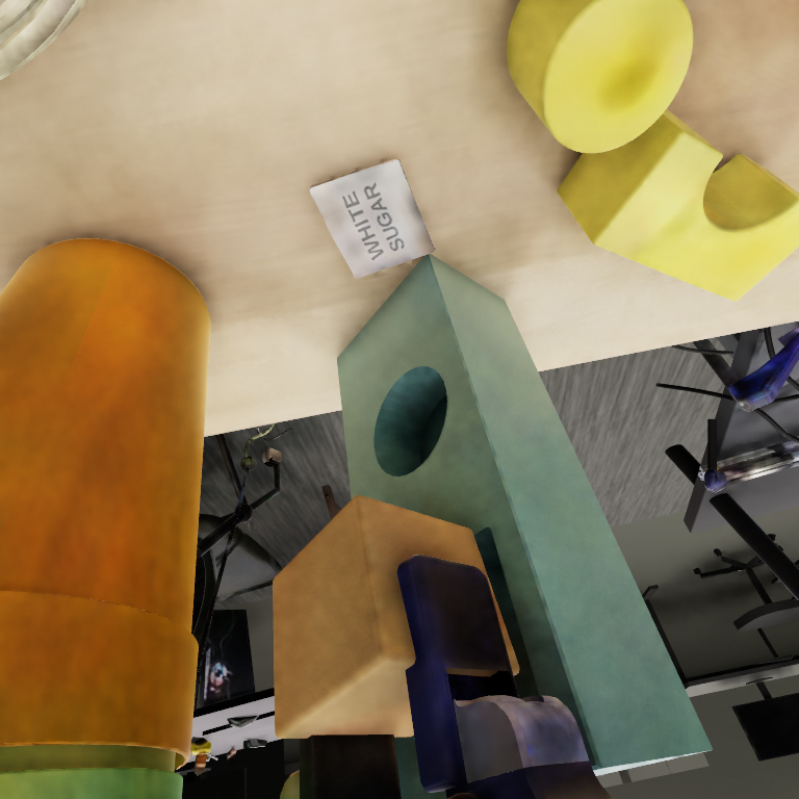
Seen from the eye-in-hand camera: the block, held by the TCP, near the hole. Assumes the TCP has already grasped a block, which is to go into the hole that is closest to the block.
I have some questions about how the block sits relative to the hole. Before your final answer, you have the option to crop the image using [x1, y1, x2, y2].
[240, 420, 600, 780]
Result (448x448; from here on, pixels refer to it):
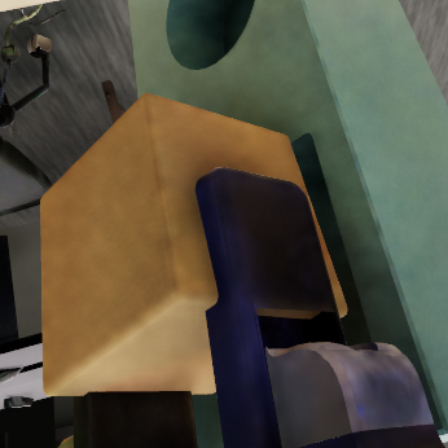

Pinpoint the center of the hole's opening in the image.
(264, 264)

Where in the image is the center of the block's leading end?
(252, 260)

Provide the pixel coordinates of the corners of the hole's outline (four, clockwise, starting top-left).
(188, 208), (310, 130), (374, 346), (217, 401)

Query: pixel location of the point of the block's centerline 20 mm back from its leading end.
(173, 248)

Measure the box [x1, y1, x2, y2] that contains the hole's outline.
[188, 130, 374, 401]

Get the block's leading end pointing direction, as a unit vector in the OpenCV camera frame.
[0.77, 0.35, 0.53]

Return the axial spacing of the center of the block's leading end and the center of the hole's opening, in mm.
3.0 mm

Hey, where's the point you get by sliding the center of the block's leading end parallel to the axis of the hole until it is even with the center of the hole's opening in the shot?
(263, 260)

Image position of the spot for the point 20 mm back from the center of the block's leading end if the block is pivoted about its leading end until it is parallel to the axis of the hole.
(172, 253)

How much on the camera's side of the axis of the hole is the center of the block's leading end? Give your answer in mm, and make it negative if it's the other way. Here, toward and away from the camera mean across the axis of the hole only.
-0.2

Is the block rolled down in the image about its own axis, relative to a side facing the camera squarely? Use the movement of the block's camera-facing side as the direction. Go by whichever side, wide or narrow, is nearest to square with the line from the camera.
No

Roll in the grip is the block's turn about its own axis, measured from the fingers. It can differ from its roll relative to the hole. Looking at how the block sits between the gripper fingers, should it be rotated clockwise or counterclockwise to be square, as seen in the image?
Clockwise

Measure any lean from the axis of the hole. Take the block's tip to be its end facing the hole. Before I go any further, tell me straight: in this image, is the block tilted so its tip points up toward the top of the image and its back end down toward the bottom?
No

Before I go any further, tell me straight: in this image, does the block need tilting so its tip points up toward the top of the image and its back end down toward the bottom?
Yes

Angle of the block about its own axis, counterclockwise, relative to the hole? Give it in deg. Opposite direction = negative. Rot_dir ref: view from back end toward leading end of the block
7

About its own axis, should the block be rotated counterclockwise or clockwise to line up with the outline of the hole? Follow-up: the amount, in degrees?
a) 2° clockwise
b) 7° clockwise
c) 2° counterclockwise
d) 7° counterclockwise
b

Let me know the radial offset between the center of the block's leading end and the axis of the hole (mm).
0.7 mm

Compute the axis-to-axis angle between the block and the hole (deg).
3°
